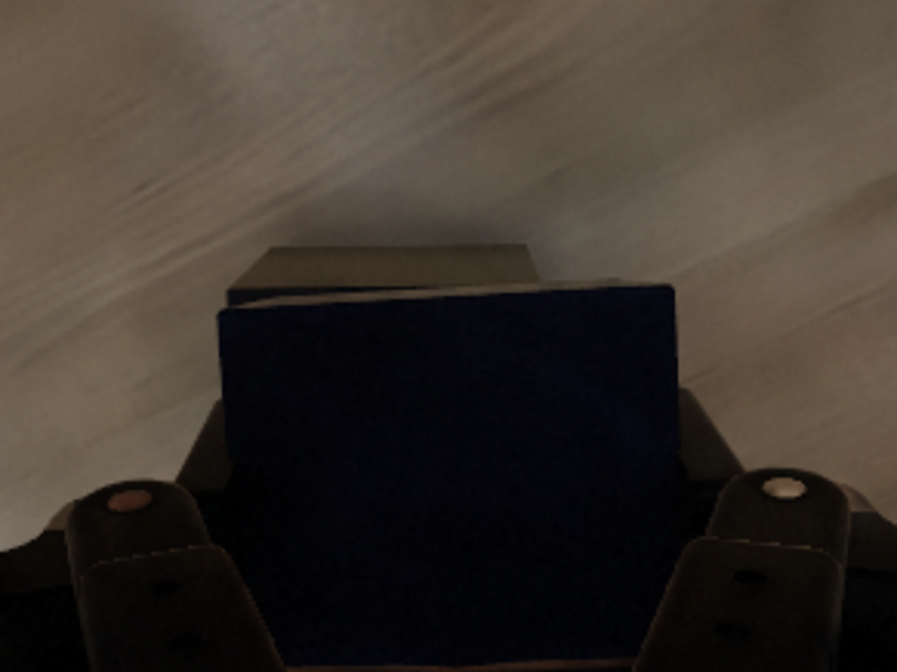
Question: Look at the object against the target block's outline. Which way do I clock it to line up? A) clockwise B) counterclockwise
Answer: A

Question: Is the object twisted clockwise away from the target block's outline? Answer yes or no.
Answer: No

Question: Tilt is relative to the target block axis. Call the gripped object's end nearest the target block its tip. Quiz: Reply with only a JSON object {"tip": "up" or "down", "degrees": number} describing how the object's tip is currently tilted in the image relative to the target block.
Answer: {"tip": "down", "degrees": 8}

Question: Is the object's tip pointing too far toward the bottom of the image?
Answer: Yes

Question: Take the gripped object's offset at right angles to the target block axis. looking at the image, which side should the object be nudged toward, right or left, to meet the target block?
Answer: left

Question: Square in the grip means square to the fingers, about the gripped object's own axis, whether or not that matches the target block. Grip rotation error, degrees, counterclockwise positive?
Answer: +2°

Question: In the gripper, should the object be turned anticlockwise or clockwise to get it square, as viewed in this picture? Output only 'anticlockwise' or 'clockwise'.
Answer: clockwise

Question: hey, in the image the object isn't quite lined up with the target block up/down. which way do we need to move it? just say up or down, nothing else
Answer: down

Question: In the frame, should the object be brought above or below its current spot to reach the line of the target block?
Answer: Below
